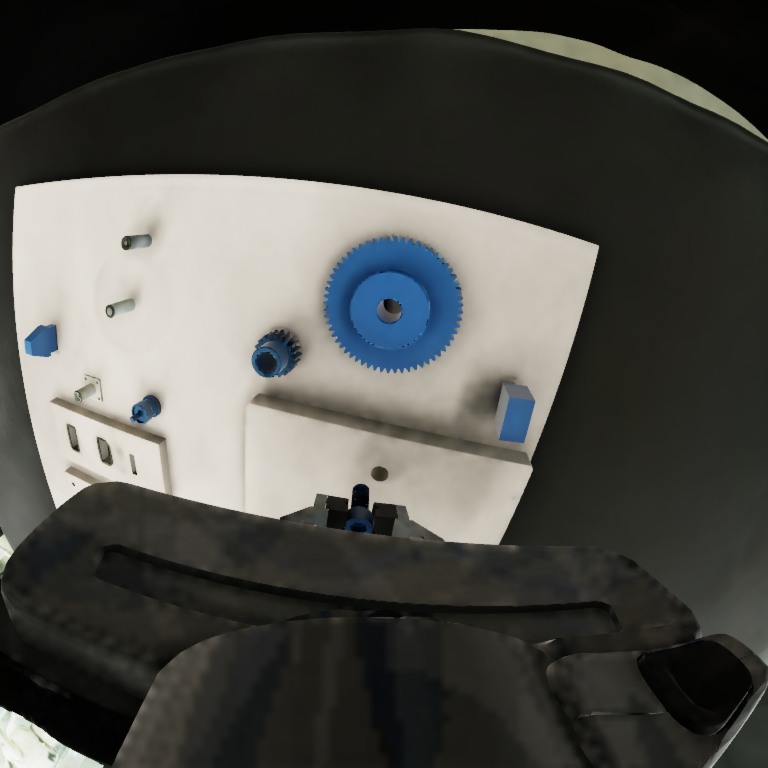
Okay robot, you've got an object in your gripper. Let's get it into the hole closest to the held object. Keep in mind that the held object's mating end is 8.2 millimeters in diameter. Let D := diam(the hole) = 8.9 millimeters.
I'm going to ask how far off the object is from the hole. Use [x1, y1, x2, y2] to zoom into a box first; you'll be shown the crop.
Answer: [320, 460, 420, 560]
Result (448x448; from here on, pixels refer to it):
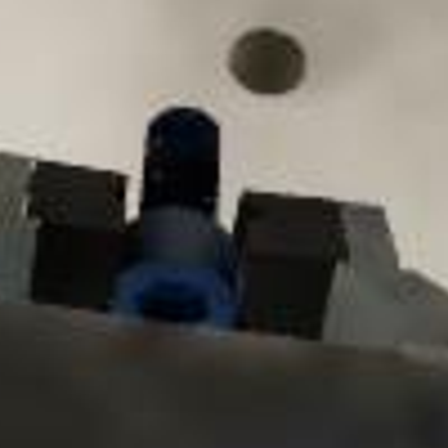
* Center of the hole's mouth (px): [267, 63]
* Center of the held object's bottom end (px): [183, 133]
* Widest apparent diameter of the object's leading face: 75 px
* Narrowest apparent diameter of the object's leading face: 59 px
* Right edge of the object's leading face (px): [220, 140]
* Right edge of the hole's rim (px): [305, 73]
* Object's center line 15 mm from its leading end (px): [176, 220]
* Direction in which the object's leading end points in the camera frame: [0.00, -0.37, 0.93]
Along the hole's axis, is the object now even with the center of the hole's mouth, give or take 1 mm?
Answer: No
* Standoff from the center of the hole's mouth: 12.9 mm
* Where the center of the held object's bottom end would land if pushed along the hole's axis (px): [203, 68]
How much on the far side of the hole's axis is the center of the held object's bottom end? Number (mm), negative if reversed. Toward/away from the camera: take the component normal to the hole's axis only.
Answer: 3.1
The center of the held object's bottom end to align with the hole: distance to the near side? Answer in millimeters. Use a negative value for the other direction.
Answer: 3.1
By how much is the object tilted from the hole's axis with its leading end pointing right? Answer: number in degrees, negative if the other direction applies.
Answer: -7
